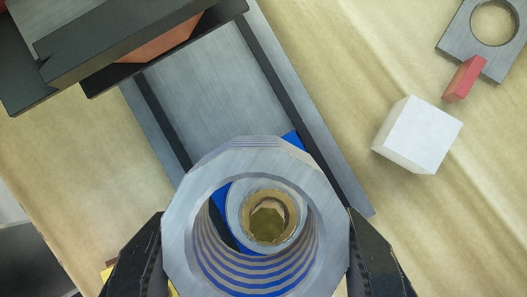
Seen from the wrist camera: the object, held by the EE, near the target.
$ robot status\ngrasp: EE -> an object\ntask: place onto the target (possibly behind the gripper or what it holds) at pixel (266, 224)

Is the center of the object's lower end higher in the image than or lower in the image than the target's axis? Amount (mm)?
6.5 mm higher
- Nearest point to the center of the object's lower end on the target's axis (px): [265, 226]
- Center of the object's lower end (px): [257, 206]

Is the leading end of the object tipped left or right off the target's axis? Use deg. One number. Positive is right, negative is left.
-2

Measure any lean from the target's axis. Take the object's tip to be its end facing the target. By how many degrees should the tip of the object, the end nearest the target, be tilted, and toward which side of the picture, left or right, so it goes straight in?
2° to the right
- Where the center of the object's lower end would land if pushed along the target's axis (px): [258, 205]
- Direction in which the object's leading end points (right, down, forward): [0.00, -0.09, 1.00]
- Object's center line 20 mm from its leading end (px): [256, 220]

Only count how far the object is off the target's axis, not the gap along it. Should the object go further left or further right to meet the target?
right

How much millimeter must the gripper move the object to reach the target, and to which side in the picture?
2.6 mm to the right

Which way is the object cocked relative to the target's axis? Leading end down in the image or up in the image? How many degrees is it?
7° up

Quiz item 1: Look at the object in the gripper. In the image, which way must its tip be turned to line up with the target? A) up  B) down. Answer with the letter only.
B
